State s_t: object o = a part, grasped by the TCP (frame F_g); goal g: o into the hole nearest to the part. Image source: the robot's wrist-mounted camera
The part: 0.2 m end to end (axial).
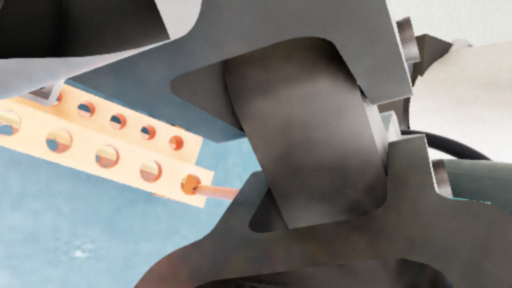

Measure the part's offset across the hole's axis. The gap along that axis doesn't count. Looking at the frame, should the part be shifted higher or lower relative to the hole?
Higher
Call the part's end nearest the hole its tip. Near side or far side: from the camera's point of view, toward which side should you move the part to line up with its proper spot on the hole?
Far side
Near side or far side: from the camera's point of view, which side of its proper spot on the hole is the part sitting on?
Near side
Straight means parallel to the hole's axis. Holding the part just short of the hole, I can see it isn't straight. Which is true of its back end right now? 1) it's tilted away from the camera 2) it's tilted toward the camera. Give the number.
2
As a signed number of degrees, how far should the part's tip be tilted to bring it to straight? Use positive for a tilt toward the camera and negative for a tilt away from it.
+4°
